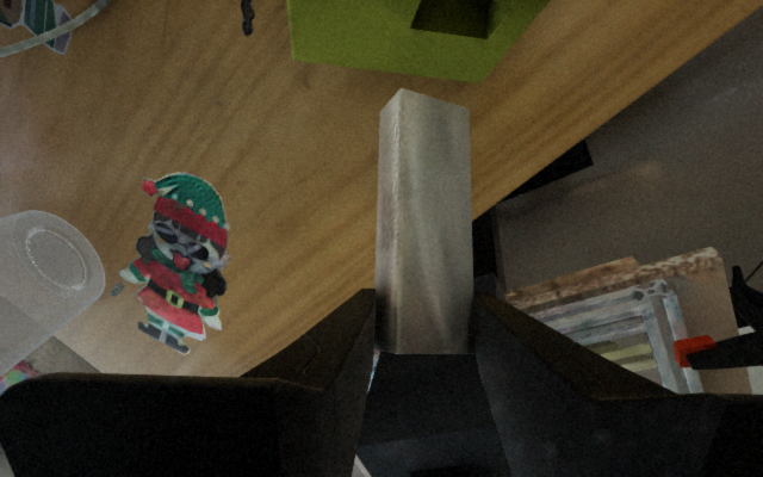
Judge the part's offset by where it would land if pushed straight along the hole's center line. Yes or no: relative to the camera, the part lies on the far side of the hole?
Yes
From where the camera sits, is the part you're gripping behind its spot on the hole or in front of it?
Behind
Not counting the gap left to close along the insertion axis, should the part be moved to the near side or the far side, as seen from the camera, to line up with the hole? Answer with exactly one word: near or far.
near
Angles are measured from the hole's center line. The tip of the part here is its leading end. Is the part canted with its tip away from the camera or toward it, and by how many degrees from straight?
Tip away from the camera, 6°
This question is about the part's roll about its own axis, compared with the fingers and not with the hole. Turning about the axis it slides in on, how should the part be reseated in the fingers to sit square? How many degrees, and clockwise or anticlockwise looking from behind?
25 degrees anticlockwise
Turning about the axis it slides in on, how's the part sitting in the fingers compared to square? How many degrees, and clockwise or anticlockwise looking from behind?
25 degrees clockwise
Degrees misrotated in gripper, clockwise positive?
+25°
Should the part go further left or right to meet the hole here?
right
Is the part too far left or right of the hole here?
left
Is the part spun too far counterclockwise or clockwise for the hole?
Clockwise
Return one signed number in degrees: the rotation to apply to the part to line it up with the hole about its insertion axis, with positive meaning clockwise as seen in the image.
-14
